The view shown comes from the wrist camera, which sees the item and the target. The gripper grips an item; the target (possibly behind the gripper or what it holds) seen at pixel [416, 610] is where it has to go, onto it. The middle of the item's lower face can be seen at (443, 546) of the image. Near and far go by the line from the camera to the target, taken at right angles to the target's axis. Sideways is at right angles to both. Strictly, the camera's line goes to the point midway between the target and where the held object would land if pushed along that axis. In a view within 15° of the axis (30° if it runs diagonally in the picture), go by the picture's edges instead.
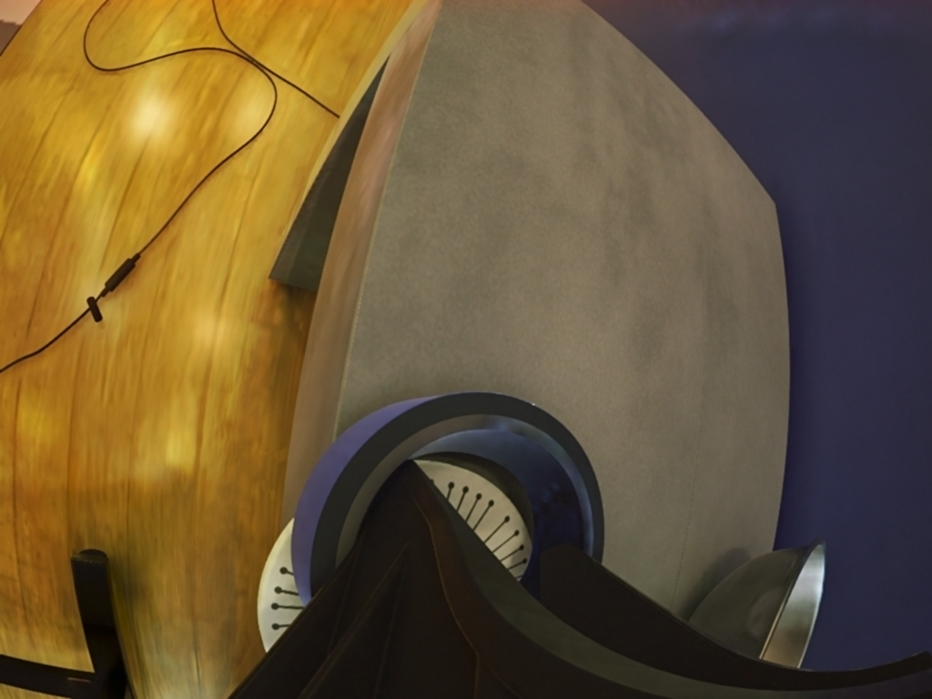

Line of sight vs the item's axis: 33 degrees
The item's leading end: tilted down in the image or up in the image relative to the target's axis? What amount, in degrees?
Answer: Down, 4 degrees
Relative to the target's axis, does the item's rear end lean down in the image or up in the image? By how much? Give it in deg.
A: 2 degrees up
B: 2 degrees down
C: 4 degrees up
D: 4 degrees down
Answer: C
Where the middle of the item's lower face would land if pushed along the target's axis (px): (432, 539)
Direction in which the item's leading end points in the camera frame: [-0.54, 0.16, 0.83]
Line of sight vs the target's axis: 38 degrees
